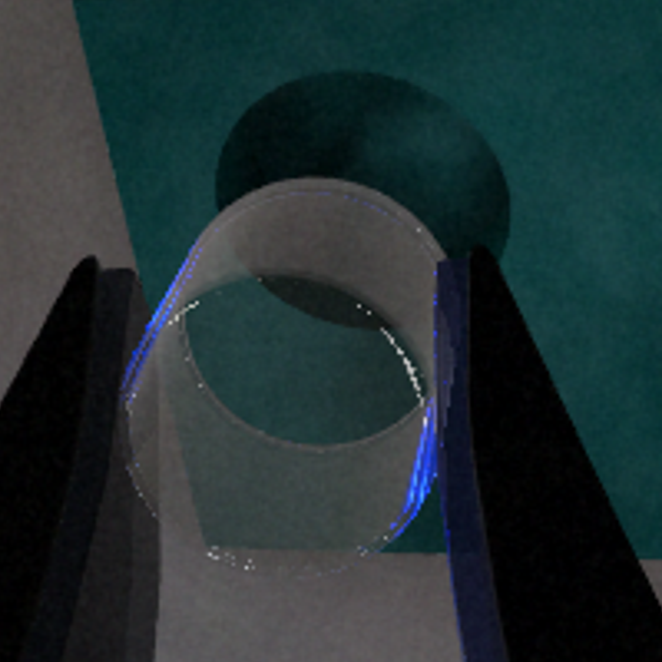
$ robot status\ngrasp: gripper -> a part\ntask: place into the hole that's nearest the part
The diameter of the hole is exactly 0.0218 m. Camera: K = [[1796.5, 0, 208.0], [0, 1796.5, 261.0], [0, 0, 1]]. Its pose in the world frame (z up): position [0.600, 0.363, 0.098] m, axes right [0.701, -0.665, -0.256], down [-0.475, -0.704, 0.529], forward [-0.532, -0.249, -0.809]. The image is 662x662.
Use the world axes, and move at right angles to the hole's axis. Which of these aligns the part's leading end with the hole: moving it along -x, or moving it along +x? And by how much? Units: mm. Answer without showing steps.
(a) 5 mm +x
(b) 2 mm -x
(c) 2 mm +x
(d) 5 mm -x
a
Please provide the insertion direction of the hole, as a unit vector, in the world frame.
[0.00, 0.00, -1.00]
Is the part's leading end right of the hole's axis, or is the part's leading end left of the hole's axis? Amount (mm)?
0 mm
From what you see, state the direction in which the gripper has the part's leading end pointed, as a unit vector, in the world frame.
[-0.29, -0.18, -0.94]
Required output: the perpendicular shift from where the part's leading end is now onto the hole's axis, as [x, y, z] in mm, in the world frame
[5.2, 3.1, 0.0]
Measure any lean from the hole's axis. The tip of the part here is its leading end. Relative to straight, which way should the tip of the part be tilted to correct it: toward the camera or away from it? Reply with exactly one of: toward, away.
toward
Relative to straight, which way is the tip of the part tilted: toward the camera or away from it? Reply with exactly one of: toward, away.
away
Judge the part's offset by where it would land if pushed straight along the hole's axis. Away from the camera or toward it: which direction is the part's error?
Away from the camera.
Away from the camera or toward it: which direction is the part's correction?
Toward the camera.
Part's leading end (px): (317, 317)
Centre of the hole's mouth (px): (360, 205)
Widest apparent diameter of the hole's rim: 299 px
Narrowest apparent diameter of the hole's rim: 251 px
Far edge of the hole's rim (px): (318, 318)
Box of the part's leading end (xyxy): [176, 178, 460, 451]
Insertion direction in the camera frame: [0.26, -0.53, 0.81]
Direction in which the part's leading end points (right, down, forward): [0.15, -0.23, 0.96]
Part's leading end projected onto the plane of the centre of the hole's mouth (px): (334, 270)
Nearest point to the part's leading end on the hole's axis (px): (343, 252)
